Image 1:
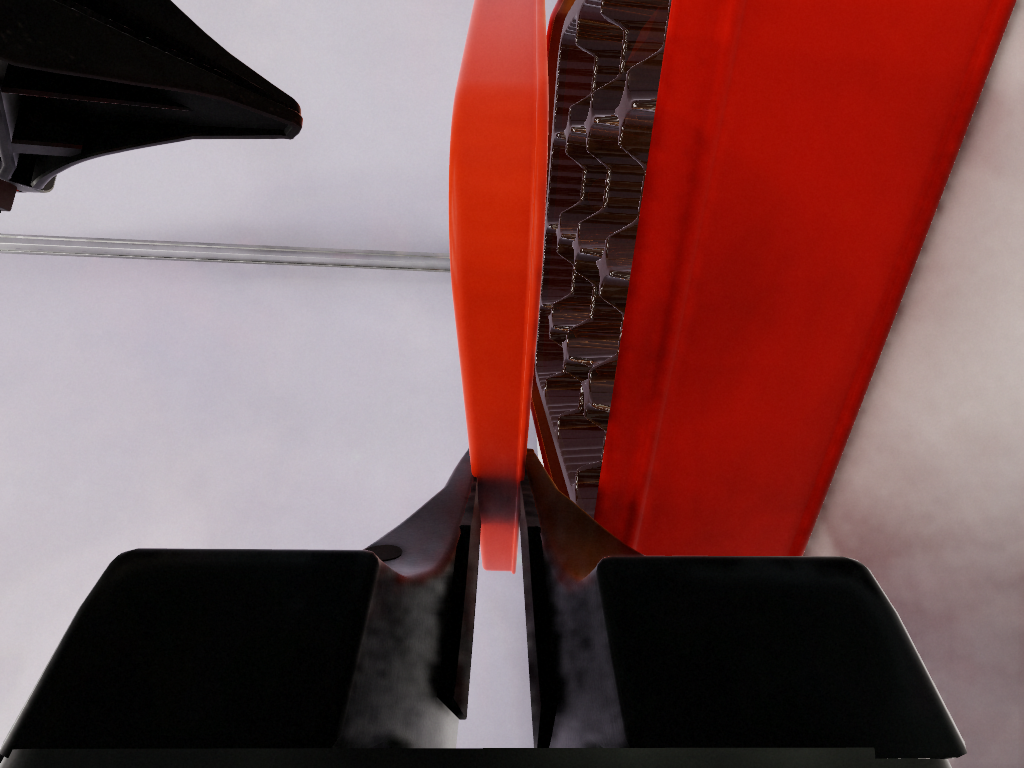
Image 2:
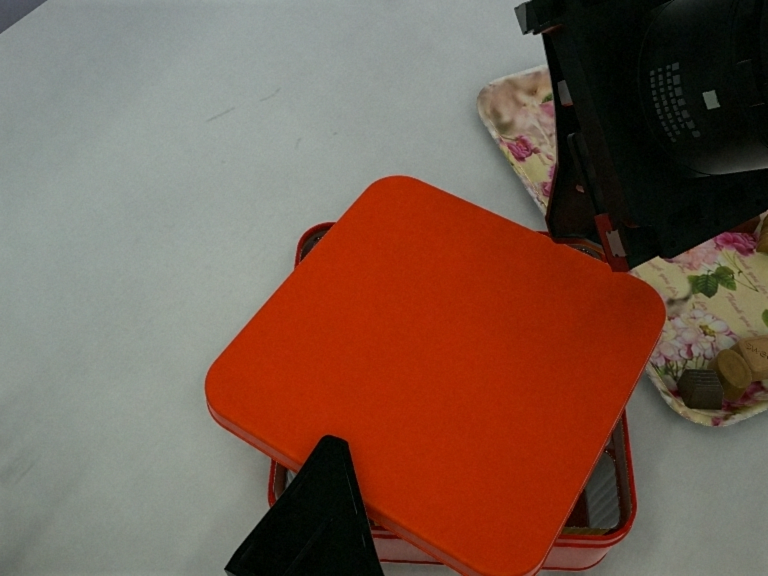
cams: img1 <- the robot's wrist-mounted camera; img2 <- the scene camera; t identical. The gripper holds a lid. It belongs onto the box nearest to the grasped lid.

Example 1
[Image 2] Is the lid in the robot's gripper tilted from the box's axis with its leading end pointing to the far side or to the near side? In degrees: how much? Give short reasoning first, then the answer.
If it were straight, the lid would be seen about 27° from end-on
It's seen about 32° from end-on
Its rear end leans 32 - 27 = 5° to the far side, so its leading end points to the near side
Answer: Near side, 5°
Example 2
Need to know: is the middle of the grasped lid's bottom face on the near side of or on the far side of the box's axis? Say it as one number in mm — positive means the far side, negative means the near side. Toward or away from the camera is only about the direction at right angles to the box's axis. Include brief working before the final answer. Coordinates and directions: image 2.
Image 2: leading end at [441, 355], box at [452, 363]
Image 1: leading end at [525, 265], box at [558, 247]
Let g be the gap along the axis, d the offset away from image 2's camera, and s the offset to the right in image 2
s ≈ -6.7 mm
In image 2 it looks 2.9 mm out along the axis: 0.46 g + 0.89 d + 0.01 s = 2.9
In image 1 it looks 12.1 mm out along the axis: 0.99 g + 0.16 d - 0.05 s = 12.1
Solving: g = 12.4 mm, d = -3.1 mm
Answer: -3.1
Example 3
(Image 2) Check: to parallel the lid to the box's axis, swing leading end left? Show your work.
Leading end at [441, 355]
10 mm back along its center line: [442, 345]
If it were straight, that would be at [442, 346]
The difference has a component of 0.7 px left
At about 1.94 px/mm, that's 0.7 / 1.94 = 0.4 mm
Its rear end leans asin(0.4 / 10) = 2° that way, so its leading end points right
Answer: Yes
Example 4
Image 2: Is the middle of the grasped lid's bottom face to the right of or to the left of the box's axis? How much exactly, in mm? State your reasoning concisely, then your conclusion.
Leading end at [441, 355], box at [452, 363]
Gap along the axis ≈ 12.4 mm
Pushed straight on, it lands at [439, 365]
Its miss has a component of 12.5 px left
Scale that way ≈ 1.86 px/mm
Offset = 12.5 / 1.86 = 6.7 mm
Answer: Left, 6.7 mm
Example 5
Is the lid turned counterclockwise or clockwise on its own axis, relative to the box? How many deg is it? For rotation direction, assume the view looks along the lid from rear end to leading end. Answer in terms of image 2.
Clockwise, 30°
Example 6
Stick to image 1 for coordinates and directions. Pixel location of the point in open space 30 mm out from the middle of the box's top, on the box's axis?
[480, 244]
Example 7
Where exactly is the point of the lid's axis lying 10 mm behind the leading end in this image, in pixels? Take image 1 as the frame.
[499, 265]
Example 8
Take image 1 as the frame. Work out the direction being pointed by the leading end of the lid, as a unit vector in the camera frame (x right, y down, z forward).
[1.00, 0.03, 0.00]
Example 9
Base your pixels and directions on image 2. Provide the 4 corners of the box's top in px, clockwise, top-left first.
[299, 219], [605, 233], [643, 543], [262, 524]
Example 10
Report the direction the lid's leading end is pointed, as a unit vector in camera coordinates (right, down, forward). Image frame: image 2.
[0.00, 0.60, 0.80]
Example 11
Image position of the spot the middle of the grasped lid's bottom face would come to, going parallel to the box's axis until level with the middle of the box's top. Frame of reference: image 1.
[557, 267]
